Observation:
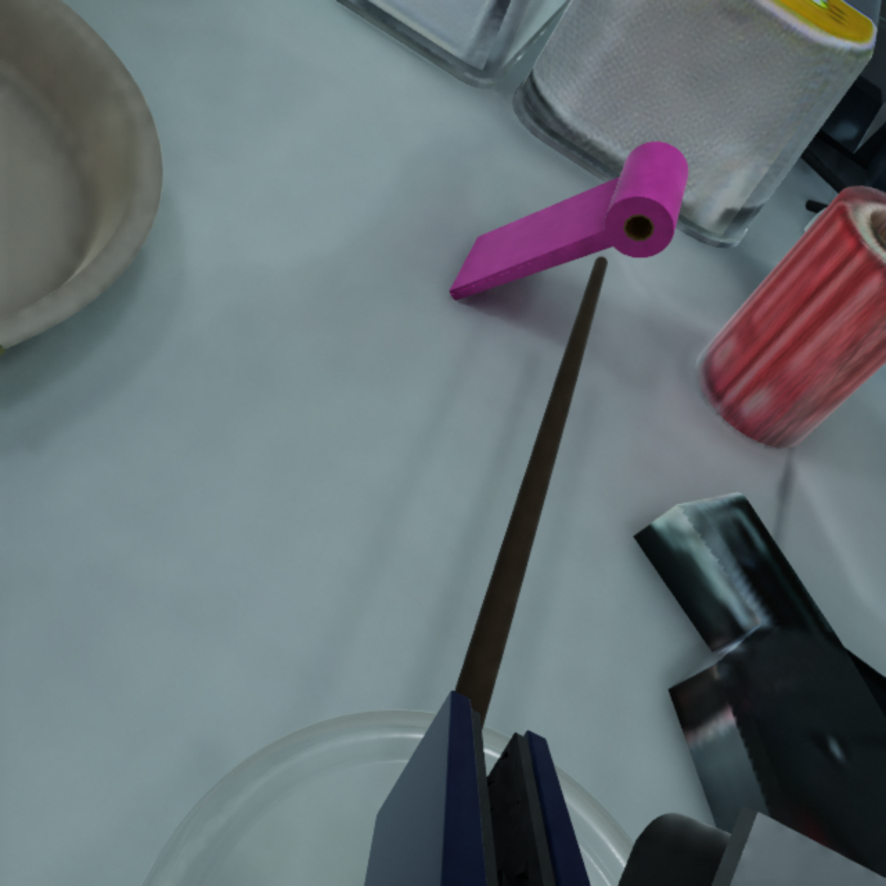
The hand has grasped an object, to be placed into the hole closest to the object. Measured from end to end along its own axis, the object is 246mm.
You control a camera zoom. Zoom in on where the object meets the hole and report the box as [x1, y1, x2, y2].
[530, 170, 670, 310]
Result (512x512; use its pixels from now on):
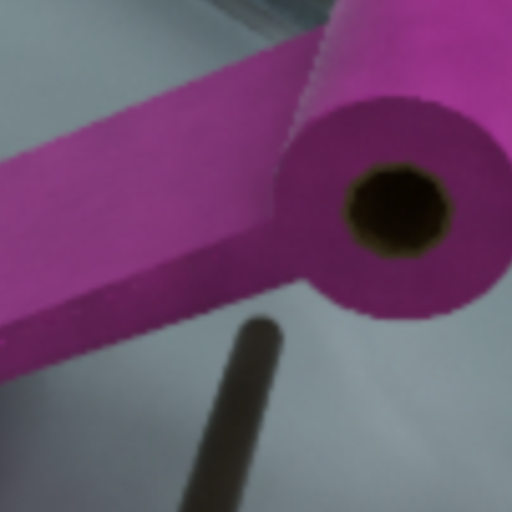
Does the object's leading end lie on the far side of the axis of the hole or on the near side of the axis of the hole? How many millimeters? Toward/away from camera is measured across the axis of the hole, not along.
8 mm to the far side
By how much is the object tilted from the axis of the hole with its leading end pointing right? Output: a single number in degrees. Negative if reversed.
-1.2
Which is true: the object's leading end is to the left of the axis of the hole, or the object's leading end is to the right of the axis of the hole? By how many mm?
8 mm left
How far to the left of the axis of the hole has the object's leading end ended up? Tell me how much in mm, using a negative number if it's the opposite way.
8
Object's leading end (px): (263, 328)
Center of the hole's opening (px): (397, 211)
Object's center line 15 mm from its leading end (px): (234, 423)
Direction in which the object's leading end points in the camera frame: [0.26, -0.64, 0.72]
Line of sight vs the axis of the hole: 29.8°
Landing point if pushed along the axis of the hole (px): (285, 261)
